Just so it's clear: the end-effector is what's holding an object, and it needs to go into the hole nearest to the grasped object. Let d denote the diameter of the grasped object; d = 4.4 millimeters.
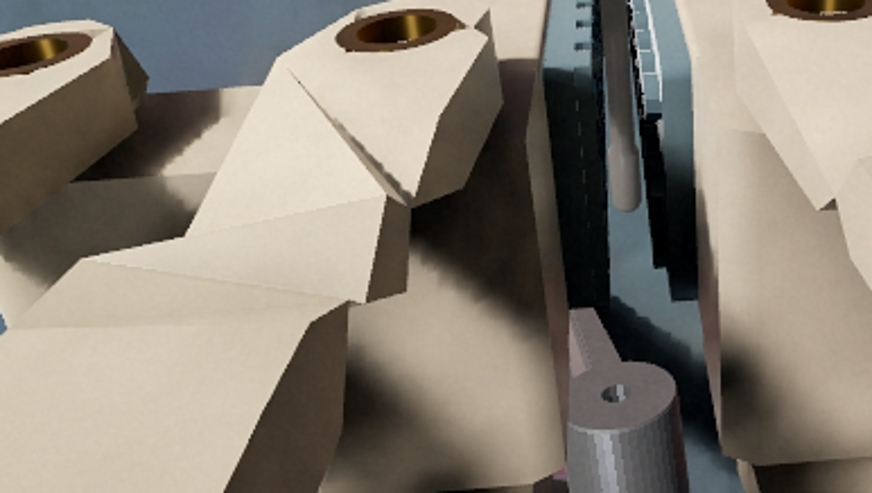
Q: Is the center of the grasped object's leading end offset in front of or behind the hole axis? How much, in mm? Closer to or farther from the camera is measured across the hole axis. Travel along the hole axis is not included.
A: 10.4 mm in front
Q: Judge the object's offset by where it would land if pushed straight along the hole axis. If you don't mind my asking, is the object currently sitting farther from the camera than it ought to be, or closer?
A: closer
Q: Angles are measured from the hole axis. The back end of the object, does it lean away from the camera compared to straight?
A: No
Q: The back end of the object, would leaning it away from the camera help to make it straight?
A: Yes
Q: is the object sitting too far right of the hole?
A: yes
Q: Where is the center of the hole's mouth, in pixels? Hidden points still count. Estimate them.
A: (616, 393)
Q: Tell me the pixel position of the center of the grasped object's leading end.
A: (627, 205)
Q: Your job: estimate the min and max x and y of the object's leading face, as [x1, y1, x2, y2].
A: [612, 196, 642, 214]
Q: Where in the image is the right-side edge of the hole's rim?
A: (631, 390)
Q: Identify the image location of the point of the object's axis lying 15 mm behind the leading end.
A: (621, 113)
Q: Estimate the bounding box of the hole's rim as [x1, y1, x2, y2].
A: [601, 384, 631, 402]
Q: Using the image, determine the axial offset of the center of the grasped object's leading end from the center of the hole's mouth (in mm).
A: 35.2
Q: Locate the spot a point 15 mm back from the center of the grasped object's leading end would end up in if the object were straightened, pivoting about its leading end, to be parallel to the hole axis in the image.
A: (614, 103)
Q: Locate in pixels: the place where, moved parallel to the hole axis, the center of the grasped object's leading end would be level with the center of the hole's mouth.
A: (656, 425)
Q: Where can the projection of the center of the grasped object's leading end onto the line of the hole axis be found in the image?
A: (587, 188)
